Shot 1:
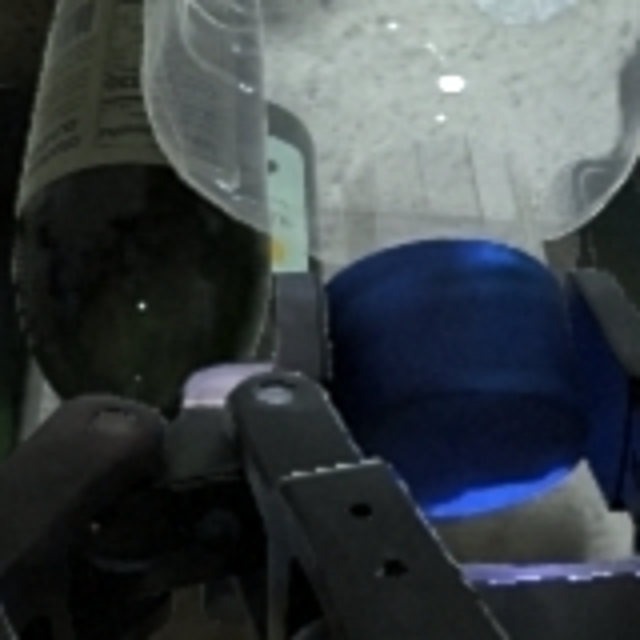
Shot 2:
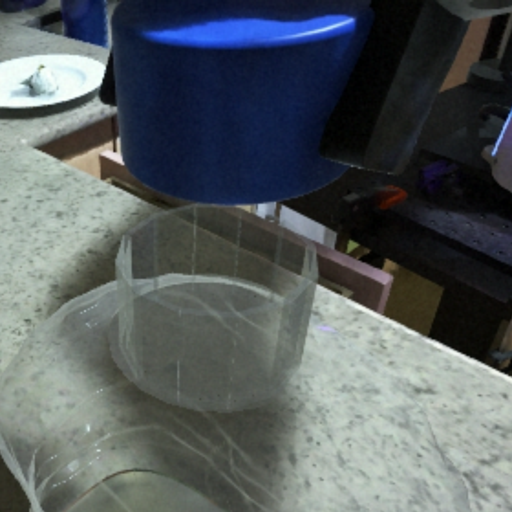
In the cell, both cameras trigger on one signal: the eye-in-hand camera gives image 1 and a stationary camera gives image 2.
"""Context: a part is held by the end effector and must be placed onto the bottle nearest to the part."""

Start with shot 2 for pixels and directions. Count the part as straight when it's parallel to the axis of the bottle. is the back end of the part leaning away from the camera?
no

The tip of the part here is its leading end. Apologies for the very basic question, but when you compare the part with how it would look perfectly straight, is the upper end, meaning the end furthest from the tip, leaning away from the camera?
No

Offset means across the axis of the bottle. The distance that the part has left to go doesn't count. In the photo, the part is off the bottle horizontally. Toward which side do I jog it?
The left side

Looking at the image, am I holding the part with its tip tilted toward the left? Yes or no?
No

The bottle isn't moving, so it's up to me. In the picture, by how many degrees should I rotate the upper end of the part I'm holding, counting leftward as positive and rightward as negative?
-2°

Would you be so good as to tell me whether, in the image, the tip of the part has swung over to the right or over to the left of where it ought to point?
It has swung 2° over to the right.

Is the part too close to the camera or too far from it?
Too far

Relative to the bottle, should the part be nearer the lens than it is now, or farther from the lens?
Nearer
